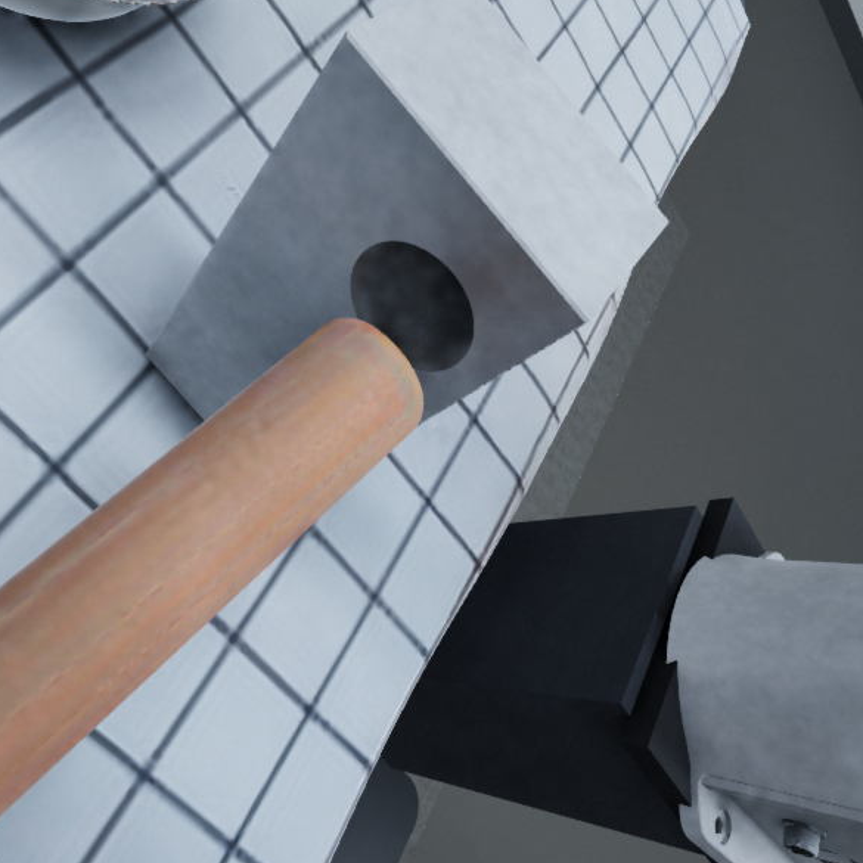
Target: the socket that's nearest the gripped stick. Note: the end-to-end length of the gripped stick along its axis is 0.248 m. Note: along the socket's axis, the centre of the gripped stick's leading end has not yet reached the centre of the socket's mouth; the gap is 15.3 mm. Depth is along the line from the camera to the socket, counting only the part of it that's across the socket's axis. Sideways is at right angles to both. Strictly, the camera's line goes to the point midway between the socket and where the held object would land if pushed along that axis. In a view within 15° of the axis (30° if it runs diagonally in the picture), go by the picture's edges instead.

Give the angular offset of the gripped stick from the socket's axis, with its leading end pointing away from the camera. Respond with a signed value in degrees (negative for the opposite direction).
-12
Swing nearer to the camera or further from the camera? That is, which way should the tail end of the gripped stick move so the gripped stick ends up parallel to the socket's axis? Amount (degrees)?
Nearer, 12°
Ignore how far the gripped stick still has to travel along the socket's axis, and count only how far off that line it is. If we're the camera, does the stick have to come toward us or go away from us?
toward us
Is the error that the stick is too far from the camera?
Yes
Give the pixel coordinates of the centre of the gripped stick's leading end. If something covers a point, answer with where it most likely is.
[378, 368]
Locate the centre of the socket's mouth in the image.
[409, 309]
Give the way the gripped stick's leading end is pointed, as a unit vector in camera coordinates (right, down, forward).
[0.71, -0.62, 0.34]
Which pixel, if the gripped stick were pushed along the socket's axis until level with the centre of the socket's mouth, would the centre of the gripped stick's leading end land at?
[417, 331]
